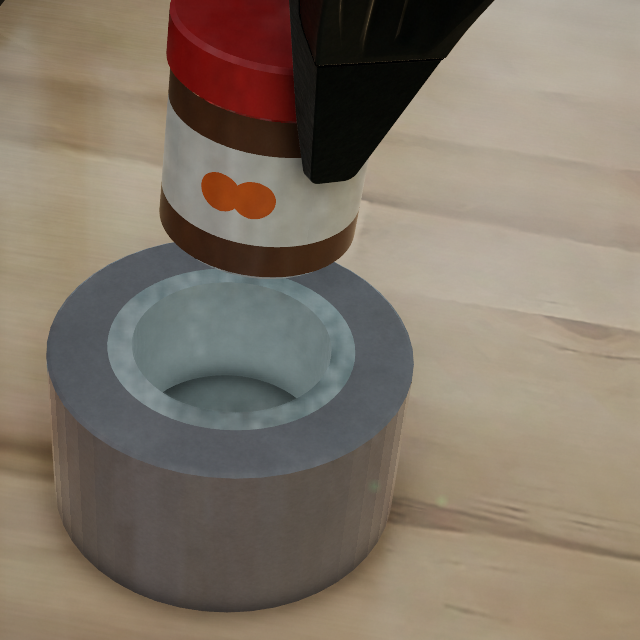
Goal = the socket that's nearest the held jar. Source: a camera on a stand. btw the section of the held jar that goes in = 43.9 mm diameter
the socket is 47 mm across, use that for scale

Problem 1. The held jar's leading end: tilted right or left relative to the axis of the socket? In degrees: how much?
3 deg left
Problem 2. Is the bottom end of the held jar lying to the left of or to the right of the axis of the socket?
right
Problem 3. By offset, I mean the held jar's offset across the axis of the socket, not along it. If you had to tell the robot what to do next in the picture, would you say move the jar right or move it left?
I'd say move it left.
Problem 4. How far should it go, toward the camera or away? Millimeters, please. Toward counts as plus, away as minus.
+6 mm
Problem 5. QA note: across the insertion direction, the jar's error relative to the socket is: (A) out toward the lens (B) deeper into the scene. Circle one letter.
B
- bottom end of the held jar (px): (256, 224)
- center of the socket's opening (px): (232, 343)
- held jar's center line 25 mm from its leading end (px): (269, 128)
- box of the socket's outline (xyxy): [132, 282, 331, 412]
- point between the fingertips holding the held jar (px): (260, 119)
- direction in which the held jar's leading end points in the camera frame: [-0.14, 0.77, 0.63]
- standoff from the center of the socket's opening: 31 mm
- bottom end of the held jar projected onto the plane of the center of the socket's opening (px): (250, 329)
